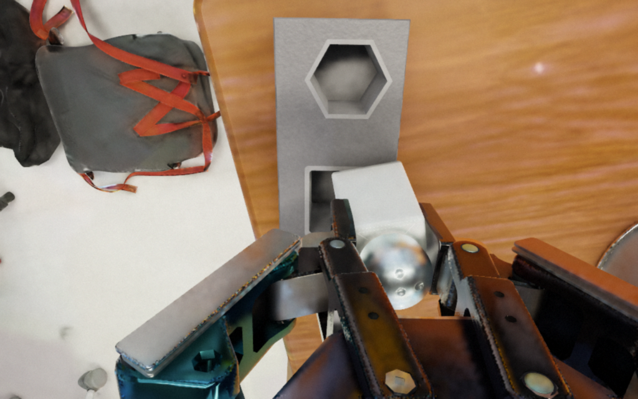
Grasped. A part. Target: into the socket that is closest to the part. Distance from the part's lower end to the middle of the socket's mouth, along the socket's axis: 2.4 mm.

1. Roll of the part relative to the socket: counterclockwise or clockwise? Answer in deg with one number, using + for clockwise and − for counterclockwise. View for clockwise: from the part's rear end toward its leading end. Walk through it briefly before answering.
Across its leading end, its midline runs from (336,203) to (404,191)
Matched to the socket, that would run from (336,197) to (404,198)
So it's rolled about 11° counterclockwise
So: -11
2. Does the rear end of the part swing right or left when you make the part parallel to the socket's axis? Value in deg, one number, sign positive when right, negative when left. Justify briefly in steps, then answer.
Leading end at (370,197)
50 mm back along its center line: (386,247)
If it were straight, that would be at (384,248)
The difference has a component of 2.6 px right
At about 2.57 px/mm, that's 2.6 / 2.57 = 1.0 mm
Its rear end leans asin(1.0 / 50) = 1° that way, so its leading end points left
So: -1
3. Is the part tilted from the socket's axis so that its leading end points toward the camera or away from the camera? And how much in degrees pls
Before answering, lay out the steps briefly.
If it were straight, the part would be seen about 24° from end-on
It's seen about 24° from end-on
Its rear end leans 24 - 24 = 0°
So: 0°
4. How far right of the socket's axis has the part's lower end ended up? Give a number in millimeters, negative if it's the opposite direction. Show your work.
Leading end at (370,197), socket at (343,203)
Gap along the axis ≈ 2.4 mm
Pushed straight in, it lands at (369,196)
Its miss has a component of 27.5 px right
Scale that way ≈ 1.95 px/mm
Offset = 27.5 / 1.95 = 14.1 mm
So: 14.1
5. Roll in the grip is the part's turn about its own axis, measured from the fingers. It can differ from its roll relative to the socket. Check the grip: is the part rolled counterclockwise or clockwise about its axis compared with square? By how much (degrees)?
counterclockwise, 13°
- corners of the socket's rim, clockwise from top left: (309,170), (380,171), (375,233), (309,232)
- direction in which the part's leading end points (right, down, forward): [-0.01, -0.39, 0.92]
